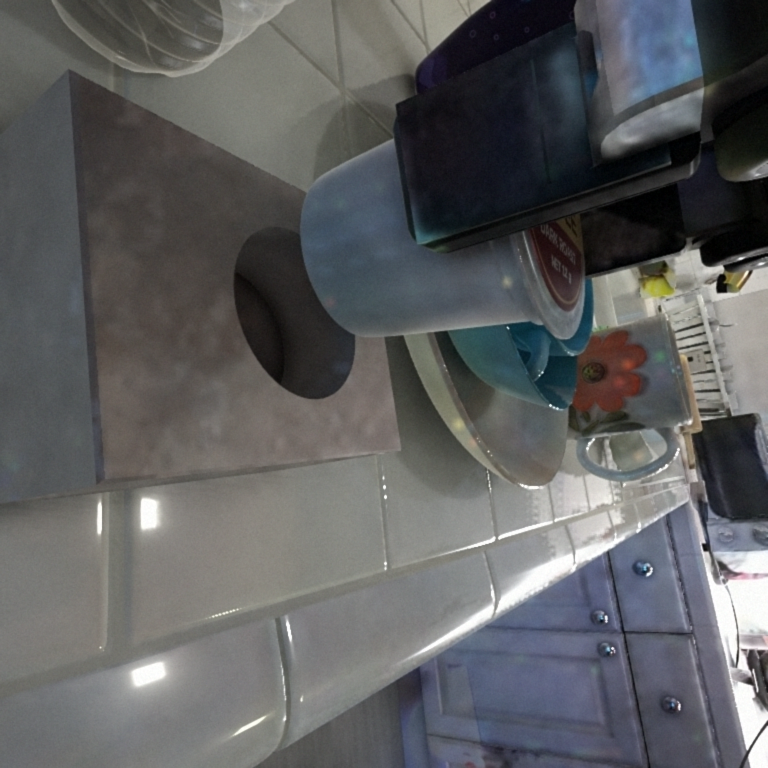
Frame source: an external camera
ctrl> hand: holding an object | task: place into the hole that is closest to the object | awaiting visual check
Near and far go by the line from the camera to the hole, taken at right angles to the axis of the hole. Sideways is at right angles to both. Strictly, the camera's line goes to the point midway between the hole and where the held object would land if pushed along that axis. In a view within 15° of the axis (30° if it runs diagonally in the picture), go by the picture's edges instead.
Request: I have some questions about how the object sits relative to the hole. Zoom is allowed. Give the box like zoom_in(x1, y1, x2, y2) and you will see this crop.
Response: zoom_in(150, 40, 580, 470)
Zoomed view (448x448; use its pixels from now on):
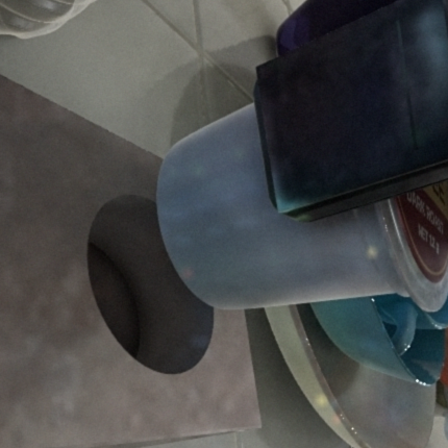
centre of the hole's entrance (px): x=158, y=284
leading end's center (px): x=210, y=226
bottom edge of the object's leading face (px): x=234, y=307
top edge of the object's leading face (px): x=185, y=139
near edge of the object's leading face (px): x=160, y=242
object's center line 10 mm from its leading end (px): x=248, y=215
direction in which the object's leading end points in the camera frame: [-0.83, 0.10, 0.54]
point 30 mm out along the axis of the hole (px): x=272, y=243
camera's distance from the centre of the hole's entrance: 12.9 cm
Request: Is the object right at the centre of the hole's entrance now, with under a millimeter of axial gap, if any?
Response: no
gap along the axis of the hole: 14.1 mm
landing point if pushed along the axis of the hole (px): x=162, y=246
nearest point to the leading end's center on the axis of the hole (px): x=208, y=266
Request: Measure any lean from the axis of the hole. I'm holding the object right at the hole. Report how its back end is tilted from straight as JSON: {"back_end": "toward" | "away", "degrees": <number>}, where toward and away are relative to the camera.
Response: {"back_end": "toward", "degrees": 2.8}
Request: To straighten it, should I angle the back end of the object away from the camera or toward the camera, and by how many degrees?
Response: Away from the camera, 2.8 degrees
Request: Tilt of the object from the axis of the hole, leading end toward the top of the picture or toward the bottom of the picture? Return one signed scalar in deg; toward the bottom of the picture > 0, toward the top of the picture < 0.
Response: -5.4
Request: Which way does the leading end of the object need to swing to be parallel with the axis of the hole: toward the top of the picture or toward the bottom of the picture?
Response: down
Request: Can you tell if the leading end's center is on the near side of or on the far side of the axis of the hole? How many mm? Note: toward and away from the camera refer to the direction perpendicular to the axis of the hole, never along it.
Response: far side, 6.7 mm
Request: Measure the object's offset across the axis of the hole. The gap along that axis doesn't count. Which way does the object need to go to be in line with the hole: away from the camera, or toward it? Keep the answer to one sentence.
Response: It needs to go toward the camera.
